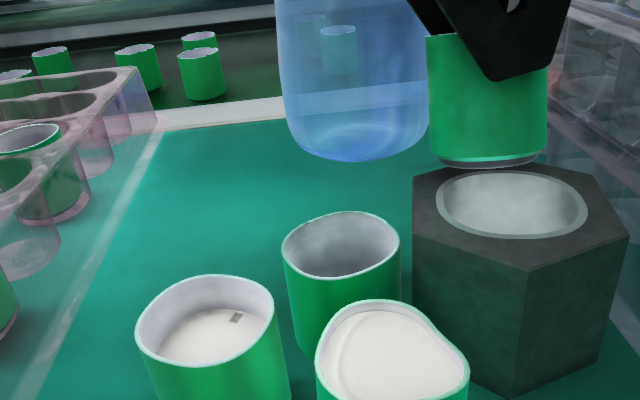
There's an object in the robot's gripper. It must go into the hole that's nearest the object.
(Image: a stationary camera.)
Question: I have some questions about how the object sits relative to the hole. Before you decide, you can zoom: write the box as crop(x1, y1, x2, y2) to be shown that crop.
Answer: crop(340, 0, 640, 300)
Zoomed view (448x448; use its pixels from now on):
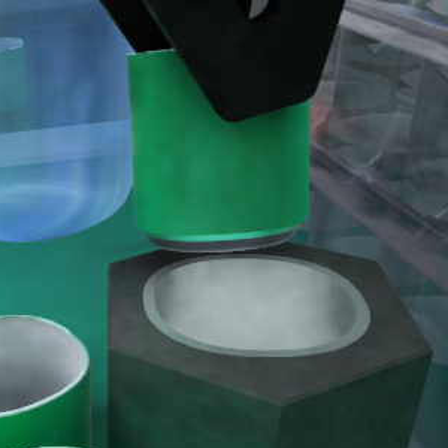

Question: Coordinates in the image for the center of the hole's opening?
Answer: (251, 300)

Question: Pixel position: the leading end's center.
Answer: (218, 240)

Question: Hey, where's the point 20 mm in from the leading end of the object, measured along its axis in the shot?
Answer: (217, 133)

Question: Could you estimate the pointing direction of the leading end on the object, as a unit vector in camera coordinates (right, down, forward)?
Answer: [0.11, 0.95, 0.29]

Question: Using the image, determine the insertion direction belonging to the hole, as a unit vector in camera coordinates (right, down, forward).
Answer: [0.09, 0.85, 0.51]

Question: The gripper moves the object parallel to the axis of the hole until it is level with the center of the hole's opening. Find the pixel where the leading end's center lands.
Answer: (217, 253)

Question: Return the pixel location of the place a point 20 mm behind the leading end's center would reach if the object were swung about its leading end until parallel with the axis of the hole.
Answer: (226, 139)

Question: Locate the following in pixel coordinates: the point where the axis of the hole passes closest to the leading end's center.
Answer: (252, 285)

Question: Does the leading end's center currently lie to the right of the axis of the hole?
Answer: no

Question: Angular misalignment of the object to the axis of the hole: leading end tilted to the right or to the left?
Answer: right

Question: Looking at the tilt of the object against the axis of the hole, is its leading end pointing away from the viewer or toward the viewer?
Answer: toward

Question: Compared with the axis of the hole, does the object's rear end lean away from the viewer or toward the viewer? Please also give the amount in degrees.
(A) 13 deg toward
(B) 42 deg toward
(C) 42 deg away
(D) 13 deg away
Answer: D

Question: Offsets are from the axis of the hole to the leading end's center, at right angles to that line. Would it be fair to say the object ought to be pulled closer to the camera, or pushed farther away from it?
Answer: pulled

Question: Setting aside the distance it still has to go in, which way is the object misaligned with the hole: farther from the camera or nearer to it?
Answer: Farther
